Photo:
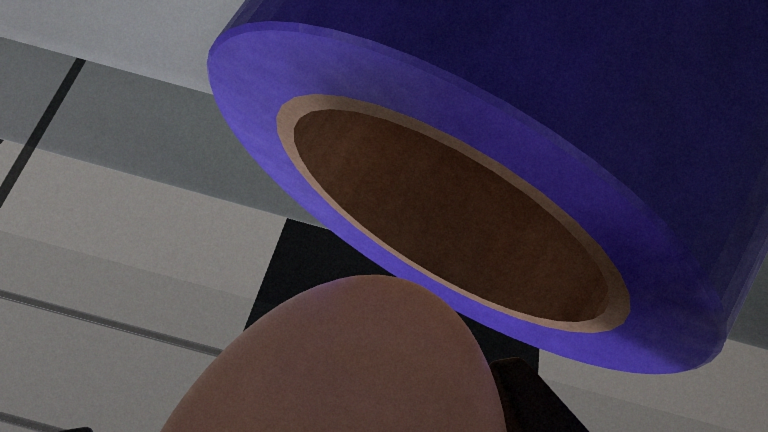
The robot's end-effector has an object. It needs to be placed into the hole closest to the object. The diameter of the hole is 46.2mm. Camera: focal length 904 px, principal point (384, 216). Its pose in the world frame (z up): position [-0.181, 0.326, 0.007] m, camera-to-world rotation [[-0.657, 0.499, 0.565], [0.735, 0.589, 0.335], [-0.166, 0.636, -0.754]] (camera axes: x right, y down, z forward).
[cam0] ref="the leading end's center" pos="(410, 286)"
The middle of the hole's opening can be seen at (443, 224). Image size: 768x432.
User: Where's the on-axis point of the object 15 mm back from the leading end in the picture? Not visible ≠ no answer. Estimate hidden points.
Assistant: (368, 396)
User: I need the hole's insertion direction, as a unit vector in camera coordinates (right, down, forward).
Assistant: [0.51, -0.81, 0.30]
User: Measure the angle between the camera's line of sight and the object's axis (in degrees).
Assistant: 72 degrees
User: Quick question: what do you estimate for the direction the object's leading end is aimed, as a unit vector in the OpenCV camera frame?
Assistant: [0.35, -0.86, 0.37]
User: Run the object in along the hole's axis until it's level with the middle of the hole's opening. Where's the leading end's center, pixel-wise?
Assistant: (446, 227)
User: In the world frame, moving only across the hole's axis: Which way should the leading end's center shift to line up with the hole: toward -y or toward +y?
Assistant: -y
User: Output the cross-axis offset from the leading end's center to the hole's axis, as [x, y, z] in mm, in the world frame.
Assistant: [-0.3, -0.8, 0.2]
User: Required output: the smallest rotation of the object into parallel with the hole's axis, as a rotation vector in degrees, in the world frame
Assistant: [6, 8, -4]
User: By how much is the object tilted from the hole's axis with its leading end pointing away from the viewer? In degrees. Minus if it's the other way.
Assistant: 4
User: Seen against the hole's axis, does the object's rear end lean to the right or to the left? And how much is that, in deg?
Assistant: right, 10 degrees
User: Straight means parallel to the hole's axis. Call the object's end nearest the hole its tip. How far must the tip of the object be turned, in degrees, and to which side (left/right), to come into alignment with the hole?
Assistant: 10 degrees, right
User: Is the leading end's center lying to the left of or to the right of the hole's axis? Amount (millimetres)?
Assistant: right, 0.6 mm
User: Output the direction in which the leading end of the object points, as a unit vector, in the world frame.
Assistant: [-0.45, -0.12, -0.88]
